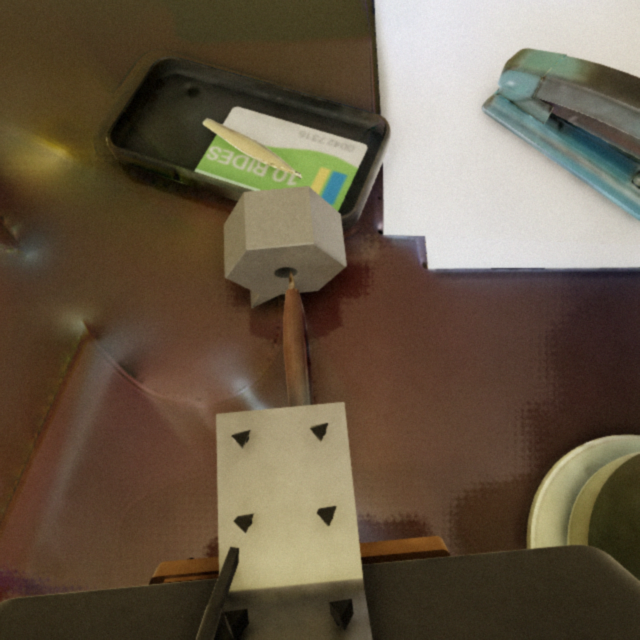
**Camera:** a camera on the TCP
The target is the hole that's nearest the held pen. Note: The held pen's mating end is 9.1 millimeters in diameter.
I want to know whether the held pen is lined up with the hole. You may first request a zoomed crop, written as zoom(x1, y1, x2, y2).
zoom(230, 240, 330, 340)
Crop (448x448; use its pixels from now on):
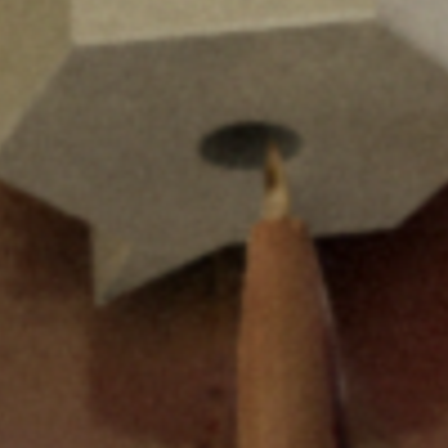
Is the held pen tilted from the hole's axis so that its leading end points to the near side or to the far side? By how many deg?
Near side, 4°
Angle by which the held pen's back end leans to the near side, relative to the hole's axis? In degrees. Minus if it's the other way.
-4
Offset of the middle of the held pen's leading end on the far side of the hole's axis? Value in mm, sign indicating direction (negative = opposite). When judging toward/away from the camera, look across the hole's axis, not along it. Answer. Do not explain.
-6
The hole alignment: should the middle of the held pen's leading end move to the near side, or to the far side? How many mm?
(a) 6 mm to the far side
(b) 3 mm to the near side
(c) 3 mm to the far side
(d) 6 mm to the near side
a
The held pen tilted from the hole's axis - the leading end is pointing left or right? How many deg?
0°
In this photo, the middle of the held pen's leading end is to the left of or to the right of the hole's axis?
Right
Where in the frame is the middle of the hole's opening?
(250, 146)
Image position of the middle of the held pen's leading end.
(272, 142)
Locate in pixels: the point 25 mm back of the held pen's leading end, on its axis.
(293, 400)
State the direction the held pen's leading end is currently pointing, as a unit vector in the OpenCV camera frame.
[-0.09, -0.96, 0.28]
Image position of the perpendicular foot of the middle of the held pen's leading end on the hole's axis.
(252, 173)
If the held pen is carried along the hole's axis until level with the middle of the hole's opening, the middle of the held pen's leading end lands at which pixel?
(270, 115)
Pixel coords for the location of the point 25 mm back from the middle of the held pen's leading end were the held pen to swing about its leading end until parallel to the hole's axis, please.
(291, 394)
